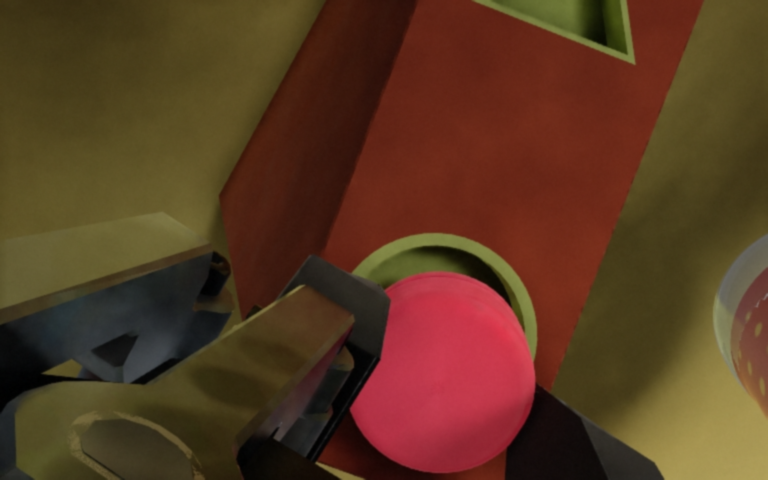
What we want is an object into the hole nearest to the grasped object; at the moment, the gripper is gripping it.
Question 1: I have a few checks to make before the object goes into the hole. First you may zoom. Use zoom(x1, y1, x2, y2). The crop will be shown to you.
zoom(190, 60, 610, 480)
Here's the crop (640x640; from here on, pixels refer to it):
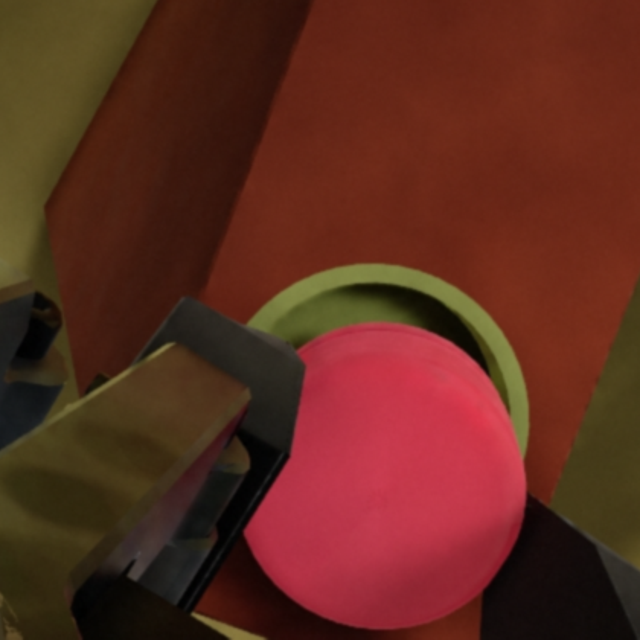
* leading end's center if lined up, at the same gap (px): (374, 429)
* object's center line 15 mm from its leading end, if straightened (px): (393, 475)
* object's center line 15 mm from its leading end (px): (379, 491)
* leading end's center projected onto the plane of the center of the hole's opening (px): (376, 440)
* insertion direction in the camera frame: [-0.03, -0.06, 1.00]
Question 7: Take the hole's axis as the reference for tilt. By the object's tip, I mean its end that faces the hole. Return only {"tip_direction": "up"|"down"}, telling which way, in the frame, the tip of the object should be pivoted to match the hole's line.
{"tip_direction": "down"}
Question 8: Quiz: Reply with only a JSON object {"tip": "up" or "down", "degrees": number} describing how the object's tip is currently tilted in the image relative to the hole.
{"tip": "up", "degrees": 7}
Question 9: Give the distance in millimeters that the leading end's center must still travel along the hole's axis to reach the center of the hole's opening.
Unclear from nearly end-on: roughly 0 to 14 mm. A side view would settle it.
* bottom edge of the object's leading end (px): (379, 569)
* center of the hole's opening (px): (371, 422)
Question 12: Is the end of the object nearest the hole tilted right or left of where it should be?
right
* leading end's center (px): (380, 447)
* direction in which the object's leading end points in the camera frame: [0.07, -0.18, 0.98]
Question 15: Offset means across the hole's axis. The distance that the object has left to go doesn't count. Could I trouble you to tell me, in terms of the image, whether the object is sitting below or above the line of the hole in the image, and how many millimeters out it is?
Below, 2.3 mm
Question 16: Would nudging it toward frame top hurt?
No
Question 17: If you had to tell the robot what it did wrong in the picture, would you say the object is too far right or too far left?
I'd say it's too far right.
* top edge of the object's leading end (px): (380, 320)
